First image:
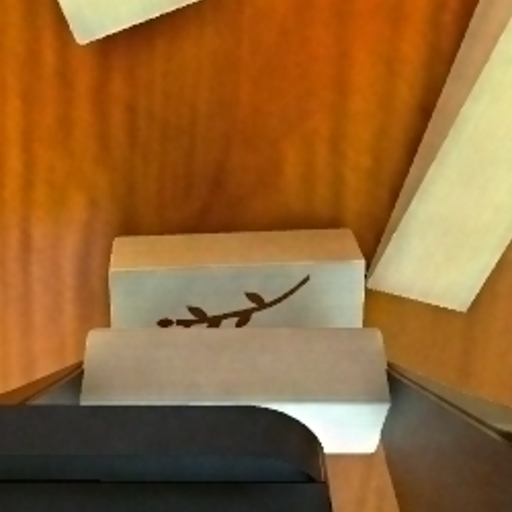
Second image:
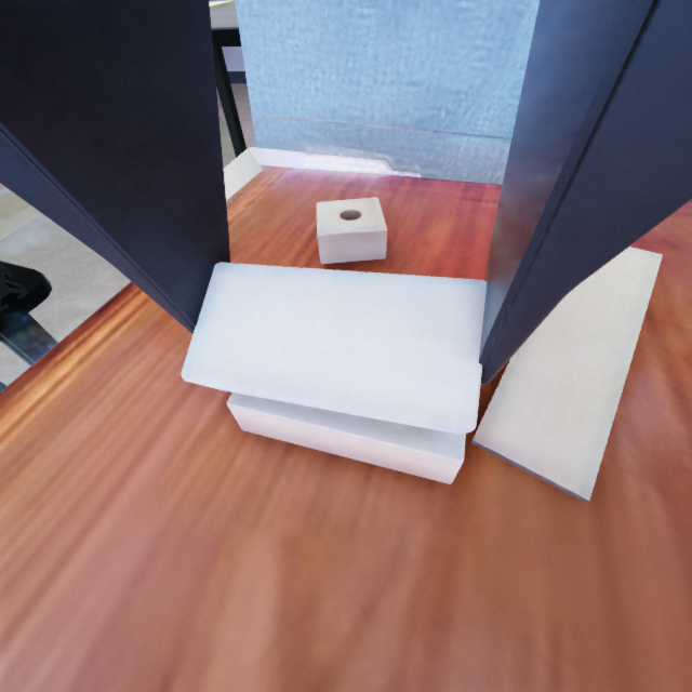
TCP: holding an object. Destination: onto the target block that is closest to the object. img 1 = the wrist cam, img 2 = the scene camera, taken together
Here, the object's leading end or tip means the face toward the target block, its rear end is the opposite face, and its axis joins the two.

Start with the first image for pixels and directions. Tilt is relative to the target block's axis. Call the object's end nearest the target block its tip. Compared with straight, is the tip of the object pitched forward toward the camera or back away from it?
The tip is pitched forward toward the camera.
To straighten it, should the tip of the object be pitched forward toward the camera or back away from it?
The tip should be pitched back away from the camera.
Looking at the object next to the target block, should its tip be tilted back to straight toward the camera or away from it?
Its tip should be tilted back away from the camera.
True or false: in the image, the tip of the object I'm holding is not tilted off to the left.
True
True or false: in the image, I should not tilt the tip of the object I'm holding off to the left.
False
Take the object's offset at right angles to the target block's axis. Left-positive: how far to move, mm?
-2.0 mm
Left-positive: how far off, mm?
2.0 mm
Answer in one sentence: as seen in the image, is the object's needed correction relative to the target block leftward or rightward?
Its needed correction is rightward.
